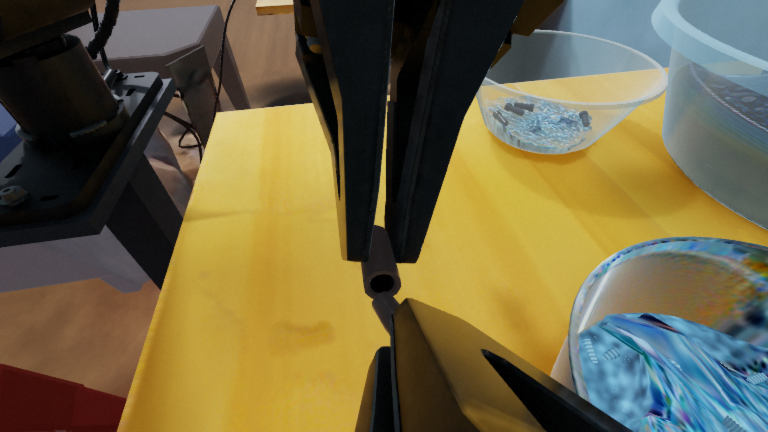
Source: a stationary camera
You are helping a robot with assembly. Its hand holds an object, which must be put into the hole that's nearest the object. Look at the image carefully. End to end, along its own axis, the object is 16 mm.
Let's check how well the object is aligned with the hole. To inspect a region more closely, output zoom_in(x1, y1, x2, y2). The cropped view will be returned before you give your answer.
zoom_in(310, 240, 420, 350)
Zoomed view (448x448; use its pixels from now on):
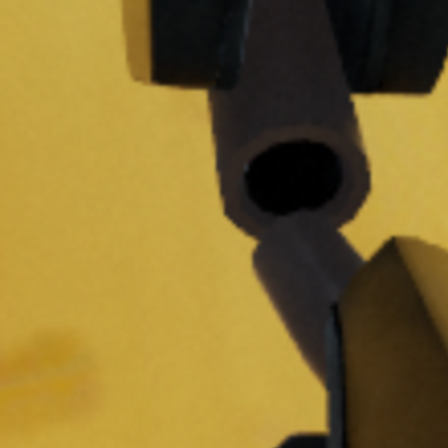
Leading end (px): (293, 247)
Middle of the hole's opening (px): (296, 185)
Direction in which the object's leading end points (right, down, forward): [-0.45, -0.44, 0.78]
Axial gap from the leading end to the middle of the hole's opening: 7.7 mm
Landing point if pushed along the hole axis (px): (278, 146)
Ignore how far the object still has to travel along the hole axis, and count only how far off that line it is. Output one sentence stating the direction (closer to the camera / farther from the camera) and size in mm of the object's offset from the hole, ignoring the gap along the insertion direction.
The object is 2.9 mm closer to the camera.
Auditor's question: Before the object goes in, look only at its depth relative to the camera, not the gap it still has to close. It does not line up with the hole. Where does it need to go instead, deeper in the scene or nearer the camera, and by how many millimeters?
Deeper in the scene, 2.9 mm
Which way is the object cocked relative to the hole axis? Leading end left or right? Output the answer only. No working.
Left
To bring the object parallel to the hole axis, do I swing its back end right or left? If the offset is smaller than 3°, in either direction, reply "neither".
Left
